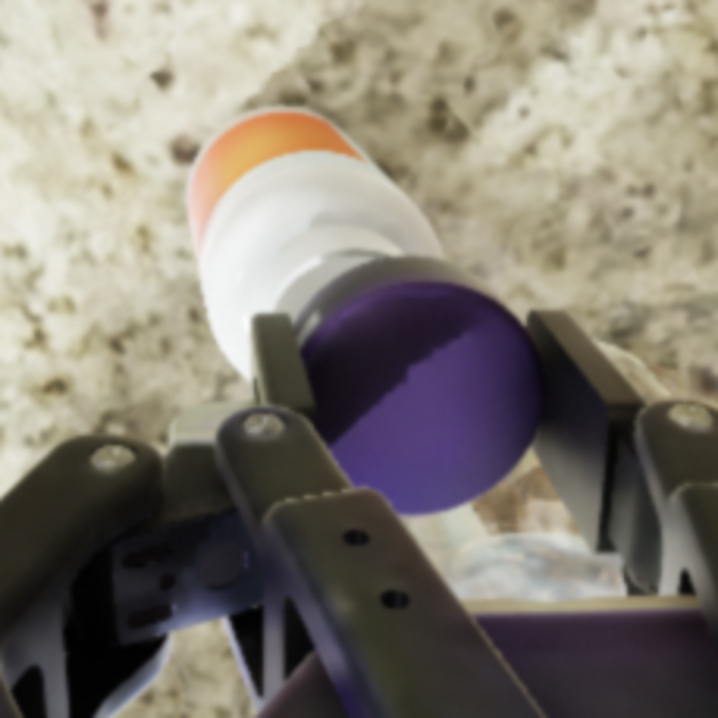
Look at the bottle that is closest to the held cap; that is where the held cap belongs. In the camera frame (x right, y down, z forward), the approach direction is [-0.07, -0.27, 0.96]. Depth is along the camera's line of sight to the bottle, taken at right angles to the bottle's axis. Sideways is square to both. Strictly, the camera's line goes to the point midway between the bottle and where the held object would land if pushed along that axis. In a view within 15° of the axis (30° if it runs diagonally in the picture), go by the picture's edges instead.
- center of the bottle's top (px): x=350, y=335
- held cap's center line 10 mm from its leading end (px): x=413, y=393
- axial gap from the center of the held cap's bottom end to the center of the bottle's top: 19.0 mm
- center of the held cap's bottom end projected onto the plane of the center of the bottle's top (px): x=373, y=323
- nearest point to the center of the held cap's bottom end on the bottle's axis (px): x=372, y=380
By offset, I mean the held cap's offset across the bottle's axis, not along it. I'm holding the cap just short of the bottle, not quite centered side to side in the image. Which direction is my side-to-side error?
Rightward.
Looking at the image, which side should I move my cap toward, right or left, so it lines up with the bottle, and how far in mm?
Left, 5.0 mm
